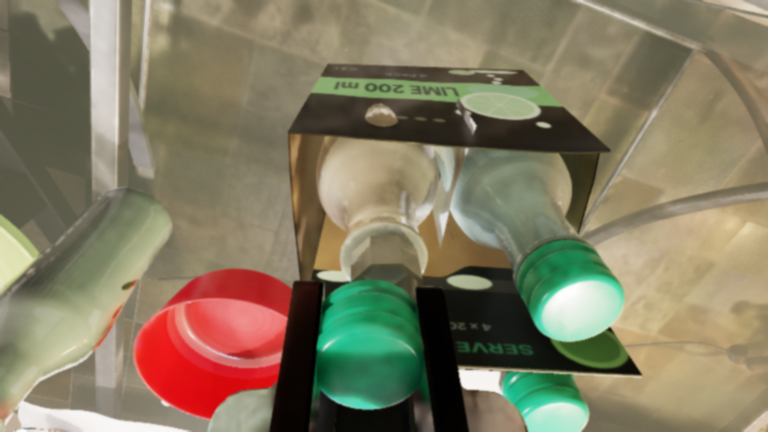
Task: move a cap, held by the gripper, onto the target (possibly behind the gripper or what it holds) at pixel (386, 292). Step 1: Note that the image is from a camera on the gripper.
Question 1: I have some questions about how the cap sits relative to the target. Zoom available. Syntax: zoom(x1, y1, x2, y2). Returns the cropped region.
zoom(270, 220, 460, 410)
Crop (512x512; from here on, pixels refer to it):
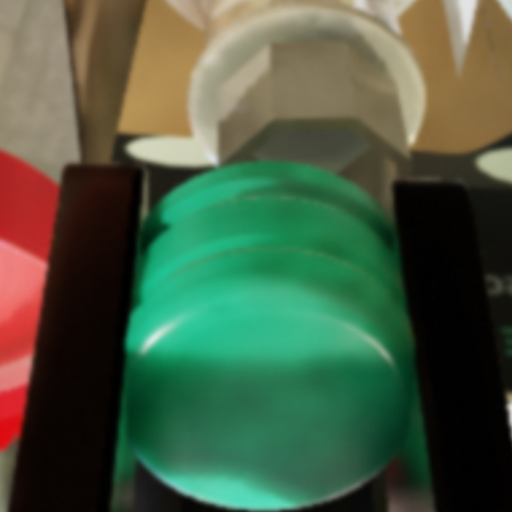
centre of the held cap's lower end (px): (266, 272)
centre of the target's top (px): (314, 195)
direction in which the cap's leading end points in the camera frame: [-0.04, -0.46, 0.89]
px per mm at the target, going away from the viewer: 7.8
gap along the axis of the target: 10 mm
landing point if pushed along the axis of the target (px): (265, 198)

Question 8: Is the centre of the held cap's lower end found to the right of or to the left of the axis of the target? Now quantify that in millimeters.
left, 5 mm

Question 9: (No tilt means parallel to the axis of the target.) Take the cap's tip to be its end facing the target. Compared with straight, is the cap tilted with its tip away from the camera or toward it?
It's tilted with its tip away from the camera.

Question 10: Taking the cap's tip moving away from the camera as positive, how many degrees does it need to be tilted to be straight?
-3°
